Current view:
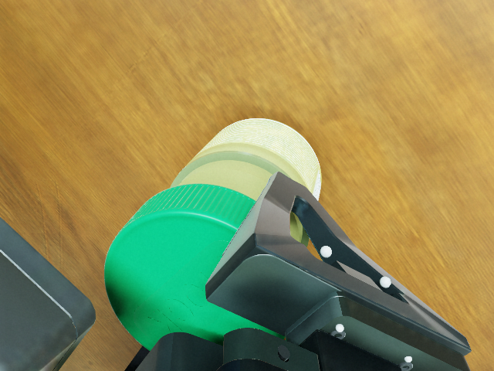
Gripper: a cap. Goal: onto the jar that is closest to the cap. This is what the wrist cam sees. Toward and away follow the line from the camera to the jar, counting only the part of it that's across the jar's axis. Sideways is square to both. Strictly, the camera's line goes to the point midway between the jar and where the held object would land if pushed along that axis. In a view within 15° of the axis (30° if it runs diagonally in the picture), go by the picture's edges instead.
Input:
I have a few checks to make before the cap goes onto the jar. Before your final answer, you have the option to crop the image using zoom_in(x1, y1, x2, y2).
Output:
zoom_in(70, 70, 360, 360)
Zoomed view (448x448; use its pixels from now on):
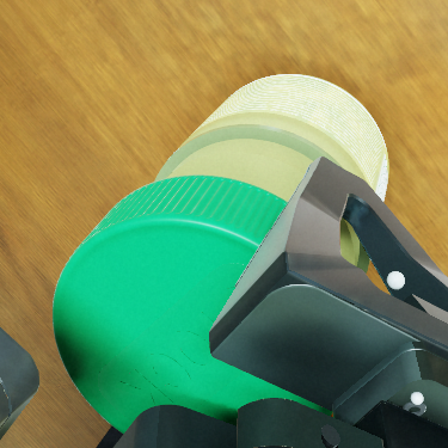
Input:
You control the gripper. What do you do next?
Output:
It's lined up and straight, so guide it straight on.
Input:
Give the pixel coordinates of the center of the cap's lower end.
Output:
(217, 302)
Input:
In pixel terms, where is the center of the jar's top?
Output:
(245, 254)
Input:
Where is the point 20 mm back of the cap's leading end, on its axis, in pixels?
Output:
(190, 354)
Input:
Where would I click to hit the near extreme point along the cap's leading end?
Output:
(277, 194)
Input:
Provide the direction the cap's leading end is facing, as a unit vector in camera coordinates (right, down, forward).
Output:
[0.22, -0.40, 0.89]
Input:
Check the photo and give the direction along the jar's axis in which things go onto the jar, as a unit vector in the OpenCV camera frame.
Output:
[0.23, -0.38, 0.89]
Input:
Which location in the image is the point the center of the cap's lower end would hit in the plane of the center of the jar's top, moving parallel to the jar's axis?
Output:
(244, 254)
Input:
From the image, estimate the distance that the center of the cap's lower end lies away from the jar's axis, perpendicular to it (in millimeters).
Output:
0 mm
